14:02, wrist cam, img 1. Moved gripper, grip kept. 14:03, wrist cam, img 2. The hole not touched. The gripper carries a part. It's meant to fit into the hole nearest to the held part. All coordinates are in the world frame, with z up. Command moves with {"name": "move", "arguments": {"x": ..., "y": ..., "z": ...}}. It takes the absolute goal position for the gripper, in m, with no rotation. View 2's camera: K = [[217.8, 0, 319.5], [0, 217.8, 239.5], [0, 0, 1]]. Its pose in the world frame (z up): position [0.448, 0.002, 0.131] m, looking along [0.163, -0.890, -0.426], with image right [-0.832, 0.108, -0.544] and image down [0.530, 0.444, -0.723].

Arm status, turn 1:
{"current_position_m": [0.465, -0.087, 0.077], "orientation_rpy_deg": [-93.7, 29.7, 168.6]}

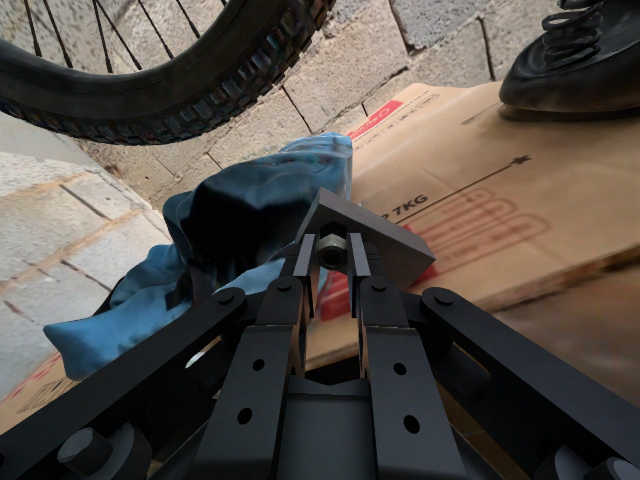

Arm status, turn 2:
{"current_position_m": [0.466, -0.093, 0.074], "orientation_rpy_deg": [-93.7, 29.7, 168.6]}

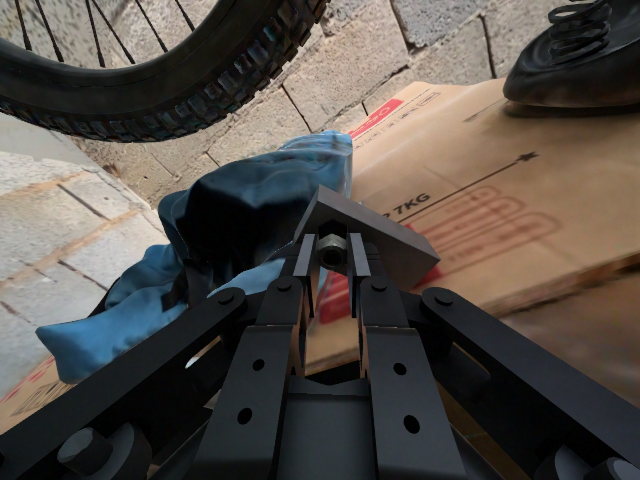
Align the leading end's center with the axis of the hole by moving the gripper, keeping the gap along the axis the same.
{"name": "move", "arguments": {"x": 0.465, "y": -0.093, "z": 0.076}}

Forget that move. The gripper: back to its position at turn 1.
{"name": "move", "arguments": {"x": 0.465, "y": -0.087, "z": 0.077}}

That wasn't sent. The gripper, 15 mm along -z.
{"name": "move", "arguments": {"x": 0.466, "y": -0.093, "z": 0.059}}
